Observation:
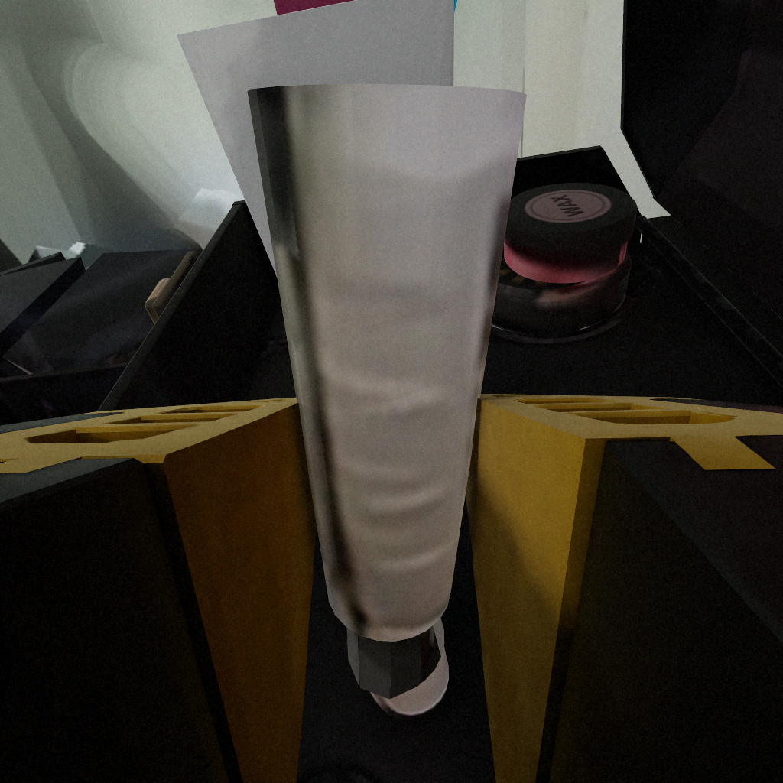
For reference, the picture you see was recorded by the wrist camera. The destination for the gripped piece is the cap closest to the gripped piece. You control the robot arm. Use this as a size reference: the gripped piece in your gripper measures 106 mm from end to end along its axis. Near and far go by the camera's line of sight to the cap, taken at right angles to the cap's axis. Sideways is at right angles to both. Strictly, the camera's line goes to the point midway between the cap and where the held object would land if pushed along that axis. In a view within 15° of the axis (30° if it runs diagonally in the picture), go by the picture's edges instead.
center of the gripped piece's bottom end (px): [388, 658]
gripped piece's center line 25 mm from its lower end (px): [388, 578]
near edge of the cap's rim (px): [410, 677]
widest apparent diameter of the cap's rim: 83 px
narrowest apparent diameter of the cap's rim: 77 px
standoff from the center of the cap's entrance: 6.5 mm
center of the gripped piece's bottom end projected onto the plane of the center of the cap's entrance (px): [392, 669]
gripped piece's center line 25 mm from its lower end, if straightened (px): [367, 607]
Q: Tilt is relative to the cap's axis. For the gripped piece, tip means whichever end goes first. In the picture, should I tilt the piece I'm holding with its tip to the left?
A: No
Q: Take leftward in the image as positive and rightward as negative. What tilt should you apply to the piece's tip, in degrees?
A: -13°
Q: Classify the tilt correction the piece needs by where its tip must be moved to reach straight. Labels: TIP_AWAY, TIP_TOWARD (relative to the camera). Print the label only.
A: TIP_AWAY
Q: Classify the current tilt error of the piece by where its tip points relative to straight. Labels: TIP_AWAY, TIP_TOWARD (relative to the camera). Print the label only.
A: TIP_TOWARD
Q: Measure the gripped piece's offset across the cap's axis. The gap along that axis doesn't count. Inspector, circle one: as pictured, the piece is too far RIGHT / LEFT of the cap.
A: Left
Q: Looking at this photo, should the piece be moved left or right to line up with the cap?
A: It should be moved right.
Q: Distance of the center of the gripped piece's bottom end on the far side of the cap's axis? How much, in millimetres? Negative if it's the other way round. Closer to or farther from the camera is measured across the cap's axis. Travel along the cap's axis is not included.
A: -6.5
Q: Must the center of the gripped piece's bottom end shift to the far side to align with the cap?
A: yes
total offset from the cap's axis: 7.2 mm
